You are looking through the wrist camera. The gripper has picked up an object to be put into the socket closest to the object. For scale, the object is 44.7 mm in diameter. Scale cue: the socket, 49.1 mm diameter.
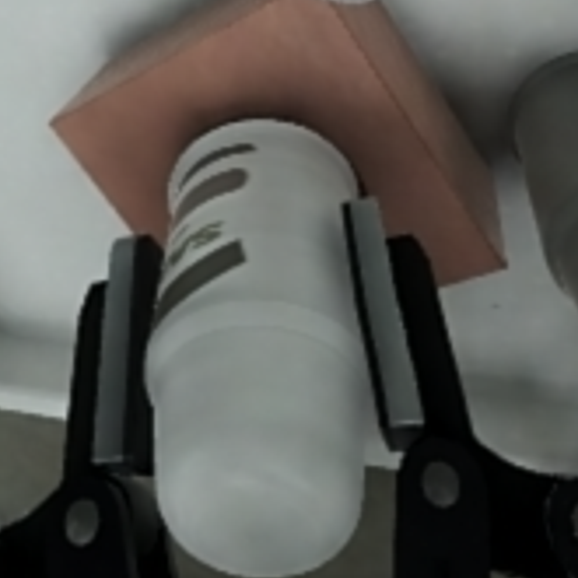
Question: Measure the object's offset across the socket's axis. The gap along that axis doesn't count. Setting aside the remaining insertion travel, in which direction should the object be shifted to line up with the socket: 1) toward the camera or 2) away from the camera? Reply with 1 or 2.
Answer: 2
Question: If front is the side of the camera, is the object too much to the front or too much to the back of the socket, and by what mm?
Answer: Too much to the front, 7 mm.
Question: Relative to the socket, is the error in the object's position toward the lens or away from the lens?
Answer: Toward the lens
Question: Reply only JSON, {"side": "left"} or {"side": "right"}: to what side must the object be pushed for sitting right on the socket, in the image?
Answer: {"side": "right"}
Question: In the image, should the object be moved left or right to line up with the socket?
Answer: Right
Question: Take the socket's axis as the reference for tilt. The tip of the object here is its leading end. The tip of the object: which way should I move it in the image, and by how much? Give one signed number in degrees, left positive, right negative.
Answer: -12°
